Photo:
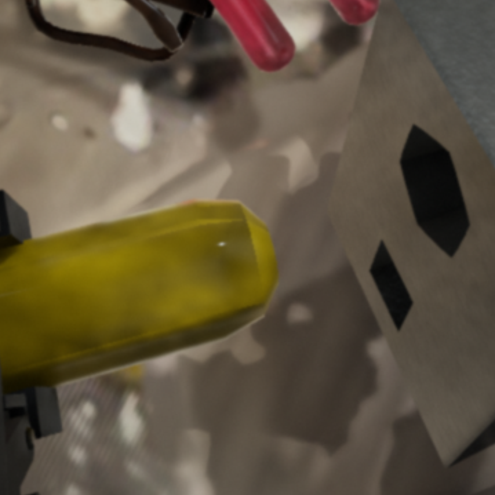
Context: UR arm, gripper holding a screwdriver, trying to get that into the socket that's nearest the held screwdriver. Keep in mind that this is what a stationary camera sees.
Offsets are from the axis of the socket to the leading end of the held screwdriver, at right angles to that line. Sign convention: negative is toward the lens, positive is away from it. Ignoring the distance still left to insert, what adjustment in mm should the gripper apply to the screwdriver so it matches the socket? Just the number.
-8.9
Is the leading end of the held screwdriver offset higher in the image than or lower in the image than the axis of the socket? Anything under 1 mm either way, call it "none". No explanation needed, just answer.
Lower
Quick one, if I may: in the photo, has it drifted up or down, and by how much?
Down, 2.0 mm
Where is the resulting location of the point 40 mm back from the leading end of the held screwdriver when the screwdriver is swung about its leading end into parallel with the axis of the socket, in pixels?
(50, 326)
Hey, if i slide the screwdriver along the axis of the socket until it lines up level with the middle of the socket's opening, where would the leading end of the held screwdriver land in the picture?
(418, 205)
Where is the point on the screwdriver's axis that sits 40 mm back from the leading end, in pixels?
(50, 308)
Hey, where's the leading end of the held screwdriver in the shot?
(272, 253)
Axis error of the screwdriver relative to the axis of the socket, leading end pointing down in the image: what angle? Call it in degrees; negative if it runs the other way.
4
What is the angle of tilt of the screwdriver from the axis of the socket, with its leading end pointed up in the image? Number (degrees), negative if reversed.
-4
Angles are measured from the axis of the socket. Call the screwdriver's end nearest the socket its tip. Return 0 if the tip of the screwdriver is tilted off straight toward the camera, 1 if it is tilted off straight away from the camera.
0
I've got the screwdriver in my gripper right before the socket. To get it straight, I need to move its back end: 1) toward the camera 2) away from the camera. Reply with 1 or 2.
1
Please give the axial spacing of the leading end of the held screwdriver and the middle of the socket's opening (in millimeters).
32.6 mm
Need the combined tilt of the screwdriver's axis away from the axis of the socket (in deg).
8°
